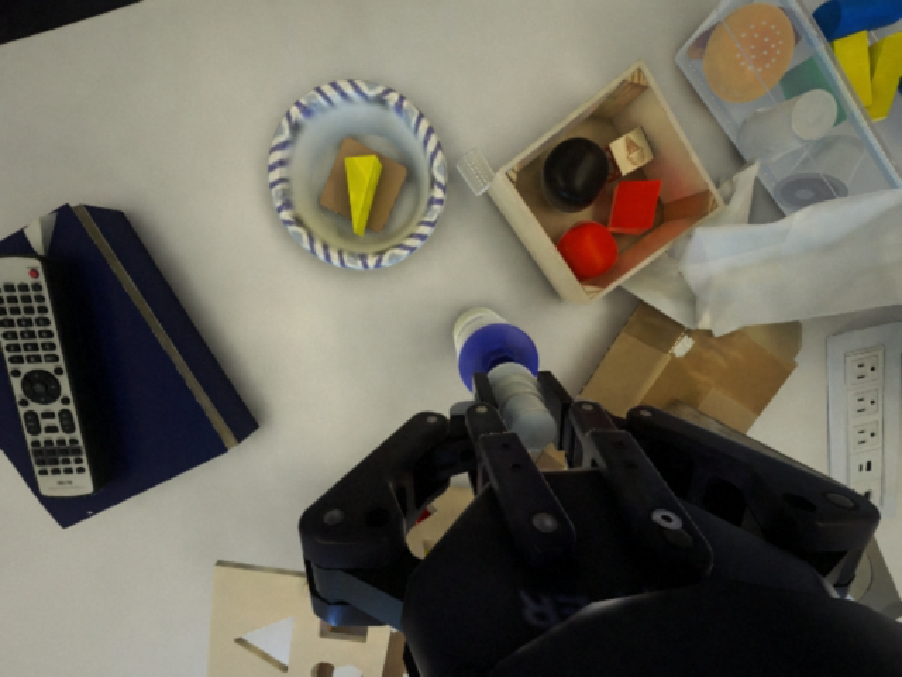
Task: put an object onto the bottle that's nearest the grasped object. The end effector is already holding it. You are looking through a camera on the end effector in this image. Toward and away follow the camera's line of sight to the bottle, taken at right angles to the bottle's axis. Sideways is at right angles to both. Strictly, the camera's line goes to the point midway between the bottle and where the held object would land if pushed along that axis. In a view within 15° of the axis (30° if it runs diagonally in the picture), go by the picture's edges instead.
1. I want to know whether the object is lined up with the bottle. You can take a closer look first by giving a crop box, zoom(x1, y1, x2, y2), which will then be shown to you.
zoom(420, 320, 570, 470)
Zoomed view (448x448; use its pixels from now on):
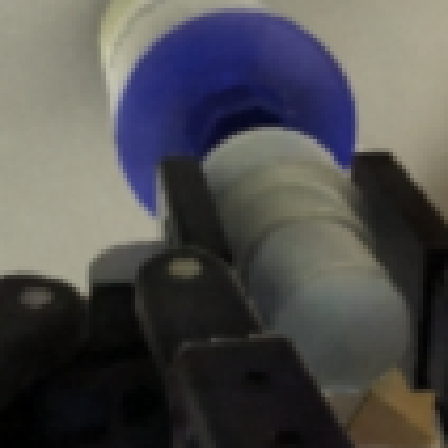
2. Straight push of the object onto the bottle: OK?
Not yet. Shift the object 2 mm right and 2 mm to the near side. Then push it straight on.
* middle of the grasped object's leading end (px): (266, 205)
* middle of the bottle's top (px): (251, 155)
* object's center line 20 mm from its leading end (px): (291, 248)
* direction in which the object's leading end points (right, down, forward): [-0.02, -0.18, 0.98]
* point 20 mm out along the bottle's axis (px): (271, 187)
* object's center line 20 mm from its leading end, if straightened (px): (291, 249)
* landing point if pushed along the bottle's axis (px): (245, 168)
